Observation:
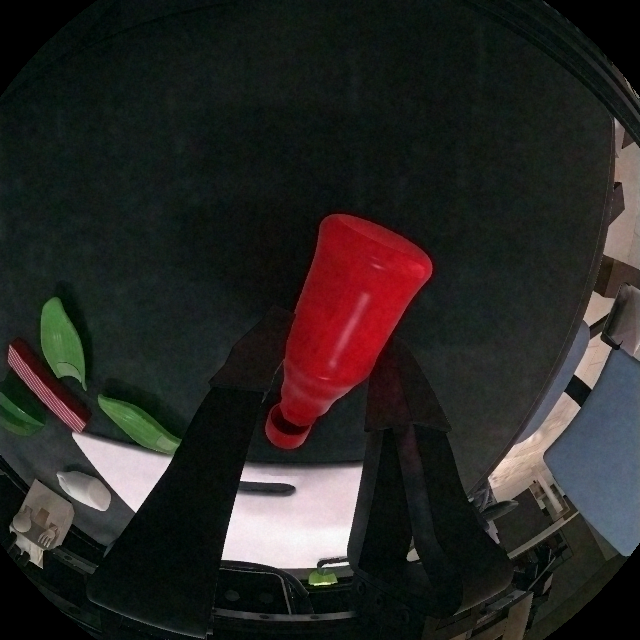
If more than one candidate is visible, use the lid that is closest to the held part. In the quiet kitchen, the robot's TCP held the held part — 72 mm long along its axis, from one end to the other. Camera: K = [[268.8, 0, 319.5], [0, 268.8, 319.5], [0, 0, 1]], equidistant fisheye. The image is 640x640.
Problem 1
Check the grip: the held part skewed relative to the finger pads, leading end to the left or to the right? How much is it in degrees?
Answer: 0.8 degrees left
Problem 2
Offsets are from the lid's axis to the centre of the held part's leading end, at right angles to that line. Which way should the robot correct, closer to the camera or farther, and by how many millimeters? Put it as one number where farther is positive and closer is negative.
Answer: +7.7 mm
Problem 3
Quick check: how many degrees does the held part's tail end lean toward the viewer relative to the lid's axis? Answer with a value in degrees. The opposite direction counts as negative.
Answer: 0.0
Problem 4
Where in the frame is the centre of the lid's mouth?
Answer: (290, 418)
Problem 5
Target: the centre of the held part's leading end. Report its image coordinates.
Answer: (299, 409)
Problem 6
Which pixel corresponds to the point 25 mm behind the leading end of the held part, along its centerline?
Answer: (320, 366)
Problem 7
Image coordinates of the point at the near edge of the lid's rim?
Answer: (284, 433)
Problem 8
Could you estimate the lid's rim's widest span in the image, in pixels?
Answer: 38
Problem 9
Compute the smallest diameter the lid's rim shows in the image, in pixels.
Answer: 29
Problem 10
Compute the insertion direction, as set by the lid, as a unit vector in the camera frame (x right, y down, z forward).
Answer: [-0.29, 0.80, 0.52]
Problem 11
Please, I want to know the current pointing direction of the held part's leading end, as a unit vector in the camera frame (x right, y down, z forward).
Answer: [-0.33, 0.79, 0.52]
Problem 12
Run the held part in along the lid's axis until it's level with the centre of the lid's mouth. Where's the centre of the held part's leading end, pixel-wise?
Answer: (289, 432)
